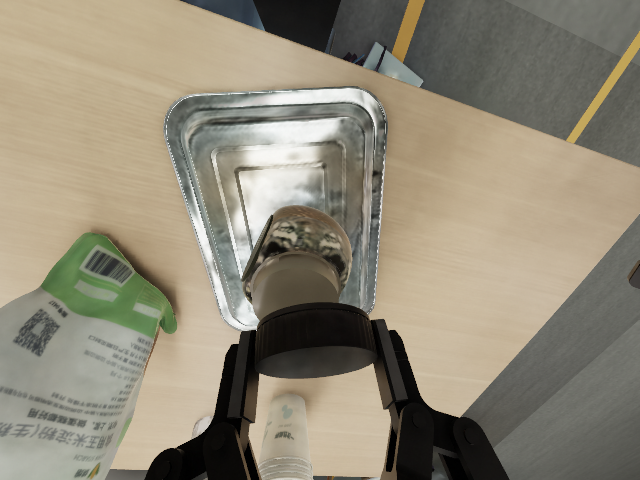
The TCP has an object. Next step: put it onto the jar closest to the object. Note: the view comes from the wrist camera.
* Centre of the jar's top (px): (296,304)
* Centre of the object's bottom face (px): (314,327)
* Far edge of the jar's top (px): (297,335)
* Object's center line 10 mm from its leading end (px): (315,345)
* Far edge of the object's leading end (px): (312,345)
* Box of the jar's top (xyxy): [251, 268, 339, 335]
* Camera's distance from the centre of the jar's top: 15.6 cm
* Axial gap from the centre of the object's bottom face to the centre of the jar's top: 19.3 mm
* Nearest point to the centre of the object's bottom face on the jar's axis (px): (295,327)
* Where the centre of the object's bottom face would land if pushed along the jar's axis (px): (312,304)
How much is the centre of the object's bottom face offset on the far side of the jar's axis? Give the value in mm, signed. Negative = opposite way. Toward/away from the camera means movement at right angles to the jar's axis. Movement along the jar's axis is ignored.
+0.1
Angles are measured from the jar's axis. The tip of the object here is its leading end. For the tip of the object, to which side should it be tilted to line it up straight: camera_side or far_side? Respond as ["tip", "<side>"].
["tip", "far_side"]
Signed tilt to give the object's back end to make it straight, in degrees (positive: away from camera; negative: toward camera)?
-22.8°
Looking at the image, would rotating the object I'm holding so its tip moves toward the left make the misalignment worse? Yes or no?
Yes
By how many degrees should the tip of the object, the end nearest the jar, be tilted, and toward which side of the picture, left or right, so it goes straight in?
1.5° to the right
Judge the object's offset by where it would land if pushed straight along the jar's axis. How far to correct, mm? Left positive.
10.7 mm
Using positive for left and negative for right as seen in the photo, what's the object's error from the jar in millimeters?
-10.7 mm
